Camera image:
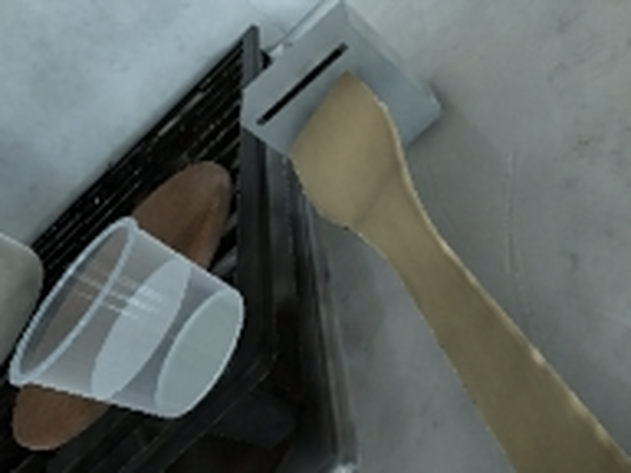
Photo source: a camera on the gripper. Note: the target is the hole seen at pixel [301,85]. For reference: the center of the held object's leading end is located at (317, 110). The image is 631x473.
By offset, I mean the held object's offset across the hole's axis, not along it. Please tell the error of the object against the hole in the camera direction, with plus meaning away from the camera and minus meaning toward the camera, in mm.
+13.6 mm
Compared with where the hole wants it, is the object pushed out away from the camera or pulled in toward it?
Pushed out
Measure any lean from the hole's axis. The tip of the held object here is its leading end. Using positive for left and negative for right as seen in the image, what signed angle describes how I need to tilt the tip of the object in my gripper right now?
-13°
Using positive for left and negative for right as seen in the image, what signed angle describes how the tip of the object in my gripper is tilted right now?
13°
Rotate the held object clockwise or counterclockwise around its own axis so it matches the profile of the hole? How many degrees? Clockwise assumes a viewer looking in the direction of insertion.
9 deg clockwise
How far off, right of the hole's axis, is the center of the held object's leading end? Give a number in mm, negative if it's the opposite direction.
+7.7
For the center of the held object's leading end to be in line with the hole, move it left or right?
left
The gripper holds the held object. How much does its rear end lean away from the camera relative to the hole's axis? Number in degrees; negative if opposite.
-5
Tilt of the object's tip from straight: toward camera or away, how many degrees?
Away, 5°
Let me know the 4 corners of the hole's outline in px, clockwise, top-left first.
(261, 117), (337, 47), (342, 52), (266, 121)
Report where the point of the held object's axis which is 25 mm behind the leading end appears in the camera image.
(330, 128)
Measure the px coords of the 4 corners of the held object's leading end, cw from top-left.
(342, 71), (346, 73), (292, 150), (288, 148)
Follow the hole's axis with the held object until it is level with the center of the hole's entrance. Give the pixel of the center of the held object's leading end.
(316, 104)
